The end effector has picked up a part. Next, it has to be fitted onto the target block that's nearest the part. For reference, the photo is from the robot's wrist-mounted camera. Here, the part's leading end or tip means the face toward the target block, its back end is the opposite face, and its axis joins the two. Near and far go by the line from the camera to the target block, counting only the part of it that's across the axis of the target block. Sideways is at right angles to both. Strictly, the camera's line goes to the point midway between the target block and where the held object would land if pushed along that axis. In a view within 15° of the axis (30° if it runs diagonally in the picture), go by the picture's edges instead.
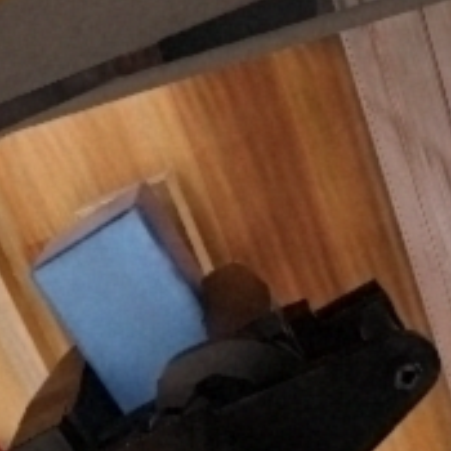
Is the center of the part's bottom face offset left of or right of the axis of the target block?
right
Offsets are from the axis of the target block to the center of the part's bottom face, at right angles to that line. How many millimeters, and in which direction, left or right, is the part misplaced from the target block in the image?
1 mm, right
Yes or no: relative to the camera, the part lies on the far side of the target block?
No
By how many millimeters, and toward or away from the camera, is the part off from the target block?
3 mm toward the camera.
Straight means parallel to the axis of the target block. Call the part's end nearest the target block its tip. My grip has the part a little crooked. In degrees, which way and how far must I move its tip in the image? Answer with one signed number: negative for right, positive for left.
-3°
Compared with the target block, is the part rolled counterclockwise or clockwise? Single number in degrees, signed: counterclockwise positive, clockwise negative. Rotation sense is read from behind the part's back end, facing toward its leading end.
9
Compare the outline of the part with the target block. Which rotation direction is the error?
Counterclockwise
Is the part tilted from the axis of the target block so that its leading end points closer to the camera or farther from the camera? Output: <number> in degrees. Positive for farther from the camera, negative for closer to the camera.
5
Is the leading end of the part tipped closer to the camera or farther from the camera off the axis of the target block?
farther
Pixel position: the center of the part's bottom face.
(158, 305)
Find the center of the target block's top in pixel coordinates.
(160, 291)
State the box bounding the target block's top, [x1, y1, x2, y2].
[71, 175, 244, 394]
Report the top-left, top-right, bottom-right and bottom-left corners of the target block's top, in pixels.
(71, 213), (164, 175), (244, 365), (156, 394)
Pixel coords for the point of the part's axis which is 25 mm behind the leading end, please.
(151, 337)
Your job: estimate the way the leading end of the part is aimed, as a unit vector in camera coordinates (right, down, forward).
[0.01, -0.30, 0.95]
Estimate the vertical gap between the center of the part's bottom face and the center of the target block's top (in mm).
19 mm
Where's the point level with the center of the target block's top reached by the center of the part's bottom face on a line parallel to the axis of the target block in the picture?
(168, 283)
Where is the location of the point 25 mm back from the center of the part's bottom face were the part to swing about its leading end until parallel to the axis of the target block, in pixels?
(142, 342)
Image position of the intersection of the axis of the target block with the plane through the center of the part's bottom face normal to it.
(150, 314)
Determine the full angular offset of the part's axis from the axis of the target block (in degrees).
5 deg
